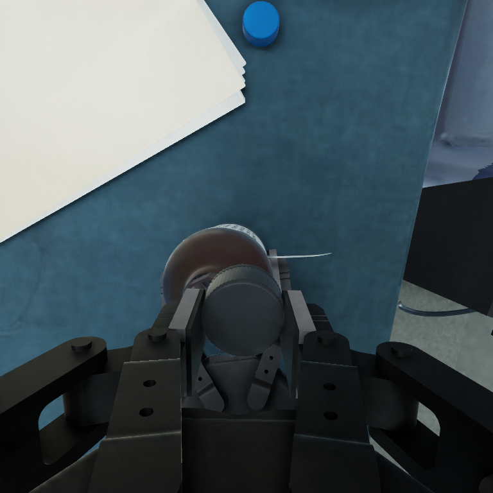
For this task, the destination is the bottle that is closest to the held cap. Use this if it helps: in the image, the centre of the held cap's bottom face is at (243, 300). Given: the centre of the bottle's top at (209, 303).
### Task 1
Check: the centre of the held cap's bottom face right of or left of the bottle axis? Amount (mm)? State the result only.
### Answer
Right, 16.4 mm
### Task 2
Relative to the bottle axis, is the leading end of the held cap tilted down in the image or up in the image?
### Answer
Up
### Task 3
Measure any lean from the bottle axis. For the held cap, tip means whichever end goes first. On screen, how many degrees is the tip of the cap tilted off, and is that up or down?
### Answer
9°, up
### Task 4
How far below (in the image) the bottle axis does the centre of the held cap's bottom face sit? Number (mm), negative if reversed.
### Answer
-7.2
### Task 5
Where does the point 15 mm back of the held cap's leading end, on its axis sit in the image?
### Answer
(243, 315)
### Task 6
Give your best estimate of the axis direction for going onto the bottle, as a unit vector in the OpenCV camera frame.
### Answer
[0.01, -0.08, 1.00]
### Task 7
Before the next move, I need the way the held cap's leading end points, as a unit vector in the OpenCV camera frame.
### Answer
[0.01, -0.24, 0.97]
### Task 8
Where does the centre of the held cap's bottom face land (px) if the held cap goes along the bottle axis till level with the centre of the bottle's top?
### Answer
(244, 287)
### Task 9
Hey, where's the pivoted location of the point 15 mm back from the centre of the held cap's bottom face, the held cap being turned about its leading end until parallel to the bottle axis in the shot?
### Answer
(243, 309)
